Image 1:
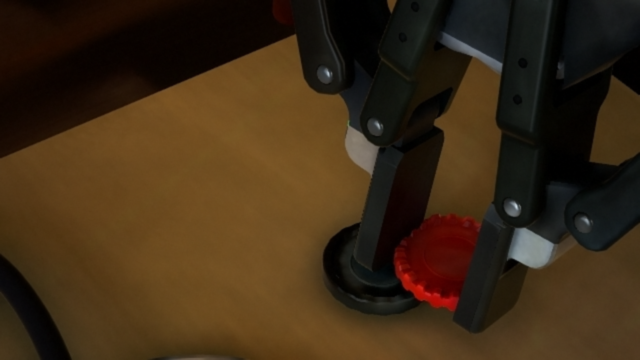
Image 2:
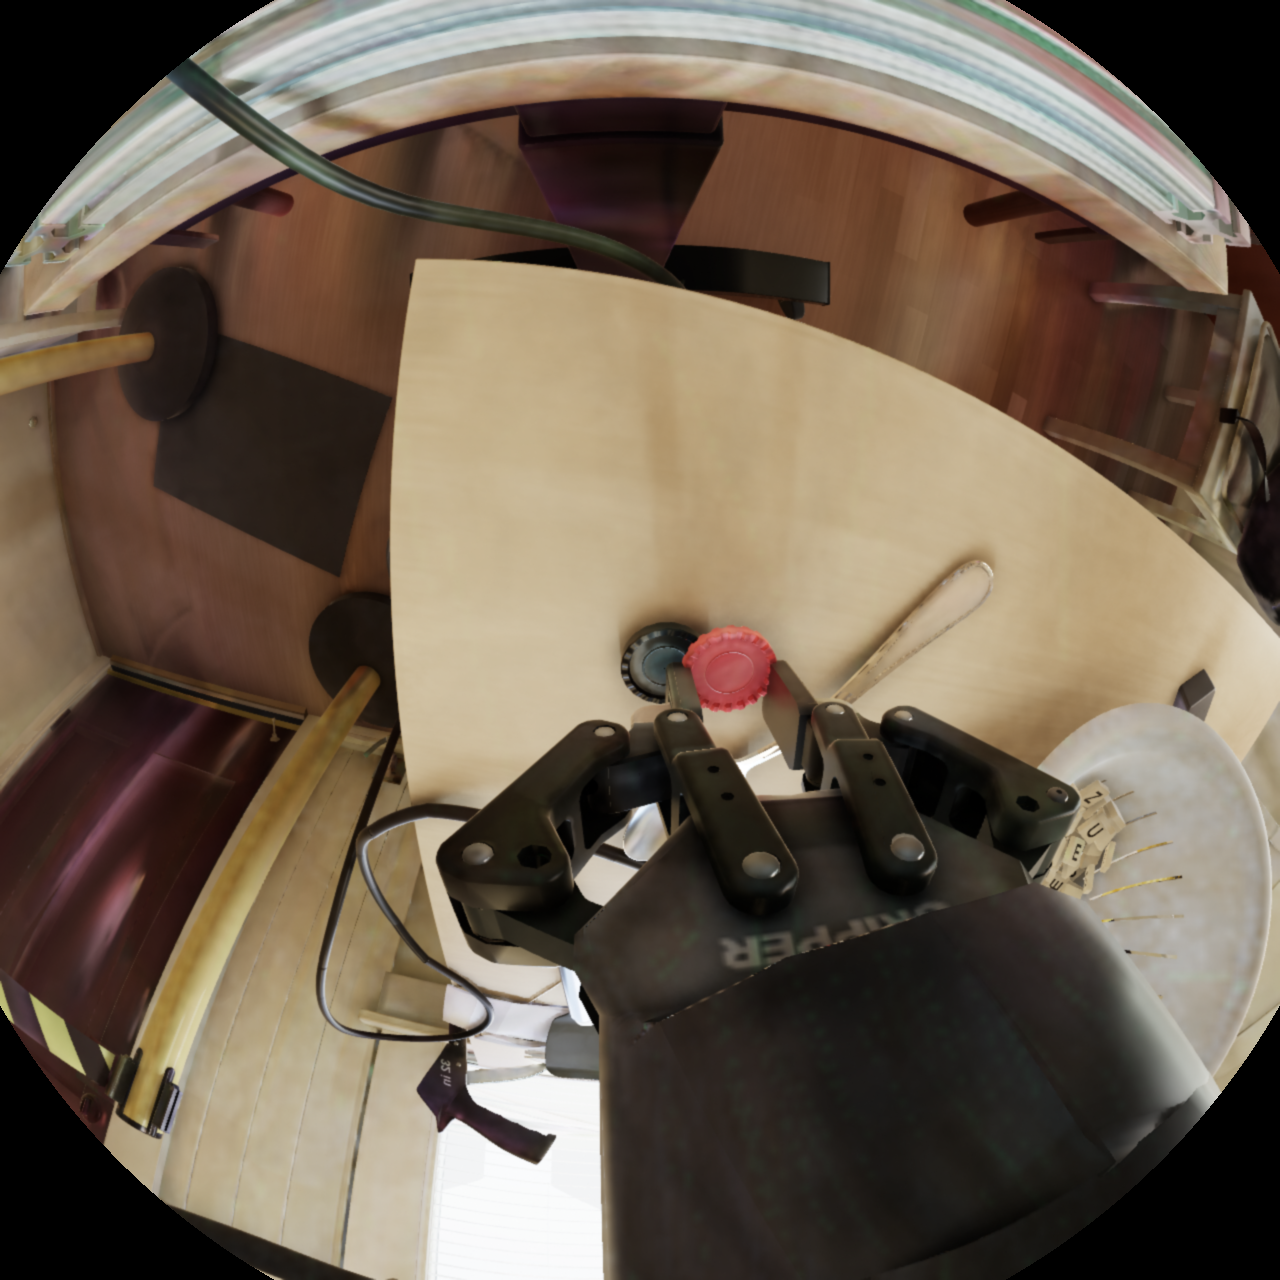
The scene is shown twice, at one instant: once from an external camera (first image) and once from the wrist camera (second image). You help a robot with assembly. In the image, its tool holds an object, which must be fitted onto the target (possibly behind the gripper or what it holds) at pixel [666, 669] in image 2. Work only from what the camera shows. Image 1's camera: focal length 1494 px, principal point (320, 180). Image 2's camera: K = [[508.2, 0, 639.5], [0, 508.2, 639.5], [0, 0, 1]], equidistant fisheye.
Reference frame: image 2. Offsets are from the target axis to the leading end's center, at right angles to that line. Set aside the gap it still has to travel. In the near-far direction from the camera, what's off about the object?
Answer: It's too near the camera.
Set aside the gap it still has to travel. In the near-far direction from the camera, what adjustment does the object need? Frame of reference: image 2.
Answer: Move it farther from the camera.
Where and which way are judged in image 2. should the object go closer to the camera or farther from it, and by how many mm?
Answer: farther from the camera, 0.6 mm
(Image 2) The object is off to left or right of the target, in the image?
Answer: Right
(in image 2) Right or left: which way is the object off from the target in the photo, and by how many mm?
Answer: Right, 20.7 mm
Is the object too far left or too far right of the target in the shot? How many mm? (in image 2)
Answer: Right, 20.7 mm
